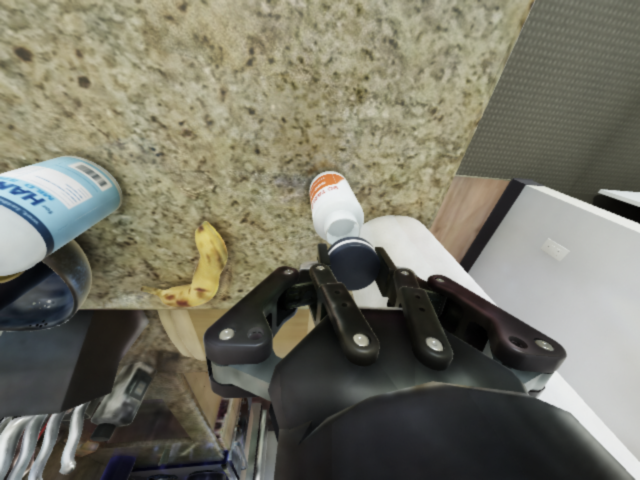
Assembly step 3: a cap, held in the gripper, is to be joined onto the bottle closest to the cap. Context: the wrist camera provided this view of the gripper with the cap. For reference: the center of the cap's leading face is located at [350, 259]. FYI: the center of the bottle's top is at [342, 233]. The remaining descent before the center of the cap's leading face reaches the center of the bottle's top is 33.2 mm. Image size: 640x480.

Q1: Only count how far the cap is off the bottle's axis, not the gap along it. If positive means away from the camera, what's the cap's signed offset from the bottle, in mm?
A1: +2.1 mm

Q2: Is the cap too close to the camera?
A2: No.

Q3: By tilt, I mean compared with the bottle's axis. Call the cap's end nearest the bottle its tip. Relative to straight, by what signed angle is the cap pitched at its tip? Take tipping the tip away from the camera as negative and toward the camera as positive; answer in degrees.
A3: -10°

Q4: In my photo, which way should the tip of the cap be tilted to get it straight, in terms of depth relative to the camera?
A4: Toward the camera

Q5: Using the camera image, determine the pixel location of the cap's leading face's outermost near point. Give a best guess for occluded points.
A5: [343, 237]

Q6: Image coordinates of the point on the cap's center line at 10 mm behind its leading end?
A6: [352, 266]

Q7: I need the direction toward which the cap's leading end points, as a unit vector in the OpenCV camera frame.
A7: [-0.02, -0.44, 0.90]

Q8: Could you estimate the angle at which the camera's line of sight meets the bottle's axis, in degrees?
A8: 35

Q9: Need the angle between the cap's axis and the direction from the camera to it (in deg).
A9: 32

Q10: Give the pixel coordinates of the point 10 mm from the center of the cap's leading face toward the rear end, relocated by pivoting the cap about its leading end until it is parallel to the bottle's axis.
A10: [353, 268]

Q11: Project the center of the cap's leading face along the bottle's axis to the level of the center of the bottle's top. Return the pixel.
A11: [343, 235]
